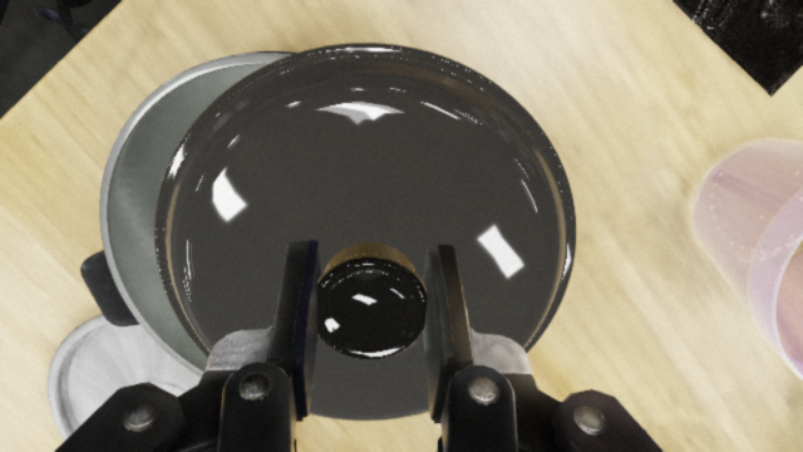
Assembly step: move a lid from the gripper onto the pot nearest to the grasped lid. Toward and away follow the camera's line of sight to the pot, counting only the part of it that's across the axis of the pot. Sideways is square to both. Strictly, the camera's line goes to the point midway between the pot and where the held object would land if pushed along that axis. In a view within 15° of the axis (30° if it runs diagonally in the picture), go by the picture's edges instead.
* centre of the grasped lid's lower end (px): (370, 259)
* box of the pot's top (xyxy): [98, 54, 469, 405]
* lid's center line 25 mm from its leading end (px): (370, 305)
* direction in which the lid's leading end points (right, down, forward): [-0.05, -0.41, 0.91]
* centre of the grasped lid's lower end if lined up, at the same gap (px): (265, 270)
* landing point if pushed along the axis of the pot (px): (376, 239)
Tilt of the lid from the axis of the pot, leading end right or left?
left
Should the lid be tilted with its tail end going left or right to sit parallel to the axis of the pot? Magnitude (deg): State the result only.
left, 9°
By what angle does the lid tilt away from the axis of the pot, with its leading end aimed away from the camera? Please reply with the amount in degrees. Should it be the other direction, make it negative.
-1
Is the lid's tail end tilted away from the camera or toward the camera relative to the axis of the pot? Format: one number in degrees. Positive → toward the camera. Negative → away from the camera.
-1
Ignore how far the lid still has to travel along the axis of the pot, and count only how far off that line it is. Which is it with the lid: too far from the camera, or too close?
Too close to the camera, 19 mm.
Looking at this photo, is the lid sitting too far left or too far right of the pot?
It's sitting too far right.
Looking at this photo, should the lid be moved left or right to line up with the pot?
It should be moved left.
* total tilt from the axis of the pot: 9°
